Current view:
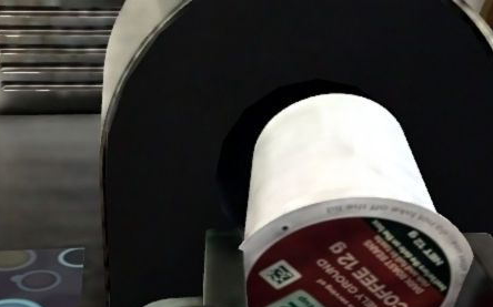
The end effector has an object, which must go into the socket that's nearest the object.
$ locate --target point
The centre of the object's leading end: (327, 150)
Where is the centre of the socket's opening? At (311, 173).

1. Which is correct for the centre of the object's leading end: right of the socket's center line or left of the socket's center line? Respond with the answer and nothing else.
Left

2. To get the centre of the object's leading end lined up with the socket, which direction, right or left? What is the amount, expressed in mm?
Right, 4.2 mm

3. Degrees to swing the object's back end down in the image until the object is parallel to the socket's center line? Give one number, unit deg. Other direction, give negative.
-19

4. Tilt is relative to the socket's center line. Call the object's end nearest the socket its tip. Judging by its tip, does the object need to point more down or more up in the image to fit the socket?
down

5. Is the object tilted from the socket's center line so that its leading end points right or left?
Right

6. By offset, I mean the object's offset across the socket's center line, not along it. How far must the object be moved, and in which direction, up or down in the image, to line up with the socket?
19.2 mm down

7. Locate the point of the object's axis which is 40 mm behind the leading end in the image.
(344, 272)

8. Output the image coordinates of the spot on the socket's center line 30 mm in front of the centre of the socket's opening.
(336, 215)

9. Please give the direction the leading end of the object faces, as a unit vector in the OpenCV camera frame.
[0.00, -0.69, 0.72]

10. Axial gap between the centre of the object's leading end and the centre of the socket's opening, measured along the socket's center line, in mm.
33.5 mm

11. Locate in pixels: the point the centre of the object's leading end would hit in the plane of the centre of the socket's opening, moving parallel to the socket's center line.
(299, 109)

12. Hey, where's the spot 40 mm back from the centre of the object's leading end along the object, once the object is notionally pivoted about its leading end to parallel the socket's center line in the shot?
(375, 219)
